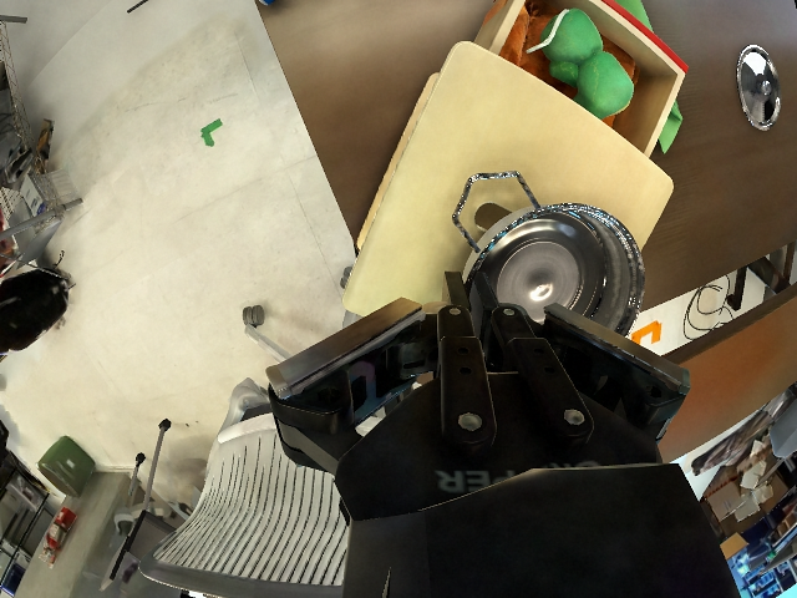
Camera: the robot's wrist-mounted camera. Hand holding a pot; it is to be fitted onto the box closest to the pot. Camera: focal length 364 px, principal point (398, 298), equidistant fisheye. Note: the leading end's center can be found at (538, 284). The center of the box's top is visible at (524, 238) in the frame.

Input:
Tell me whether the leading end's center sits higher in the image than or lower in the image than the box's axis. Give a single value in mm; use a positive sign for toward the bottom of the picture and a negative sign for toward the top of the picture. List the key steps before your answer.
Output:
Leading end at (538, 284), box at (524, 238)
Gap along the axis ≈ 2.7 mm
Pushed straight on, it lands at (537, 282)
Its miss has a component of 43.8 px toward the bottom of the picture
Scale that way ≈ 1.77 px/mm
Offset = 43.8 / 1.77 = 24.7 mm
Final answer: +24.7
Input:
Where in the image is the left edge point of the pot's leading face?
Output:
(462, 284)
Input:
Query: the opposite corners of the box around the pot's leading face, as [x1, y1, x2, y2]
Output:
[463, 206, 605, 351]
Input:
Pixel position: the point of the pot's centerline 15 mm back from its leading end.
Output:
(549, 295)
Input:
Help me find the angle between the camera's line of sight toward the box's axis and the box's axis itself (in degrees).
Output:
27
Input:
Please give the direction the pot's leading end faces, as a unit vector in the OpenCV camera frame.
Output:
[-0.02, -0.42, 0.91]
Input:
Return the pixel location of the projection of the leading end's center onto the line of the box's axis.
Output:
(526, 240)
